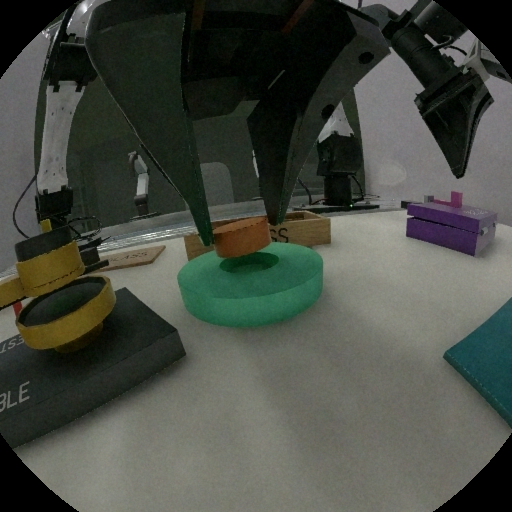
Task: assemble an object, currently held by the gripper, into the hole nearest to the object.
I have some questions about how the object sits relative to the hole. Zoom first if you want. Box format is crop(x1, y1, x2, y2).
crop(180, 180, 320, 320)
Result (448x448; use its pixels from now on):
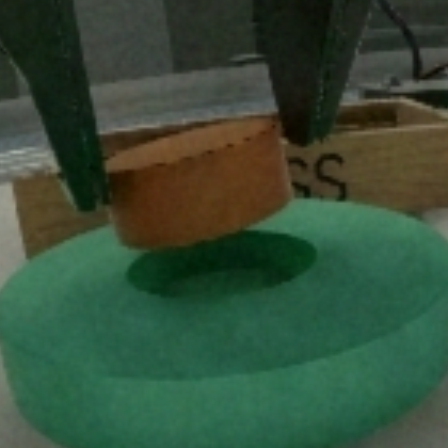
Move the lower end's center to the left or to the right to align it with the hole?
Right
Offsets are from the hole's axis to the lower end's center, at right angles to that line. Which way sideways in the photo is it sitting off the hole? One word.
left
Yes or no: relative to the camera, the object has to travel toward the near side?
Yes
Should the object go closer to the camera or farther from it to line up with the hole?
Closer
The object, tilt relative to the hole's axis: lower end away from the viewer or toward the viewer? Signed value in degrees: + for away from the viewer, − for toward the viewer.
-1
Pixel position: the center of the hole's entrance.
(221, 260)
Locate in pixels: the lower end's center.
(204, 215)
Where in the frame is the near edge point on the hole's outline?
(226, 296)
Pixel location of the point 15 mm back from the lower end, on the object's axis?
(185, 143)
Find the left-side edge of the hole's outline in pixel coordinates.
(126, 271)
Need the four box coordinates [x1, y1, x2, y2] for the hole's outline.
[125, 230, 317, 298]
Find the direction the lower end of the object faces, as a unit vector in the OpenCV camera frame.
[0.23, 0.93, 0.29]
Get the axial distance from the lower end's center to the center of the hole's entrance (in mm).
7.8 mm
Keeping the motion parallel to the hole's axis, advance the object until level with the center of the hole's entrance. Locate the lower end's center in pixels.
(209, 253)
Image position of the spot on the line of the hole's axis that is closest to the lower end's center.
(216, 221)
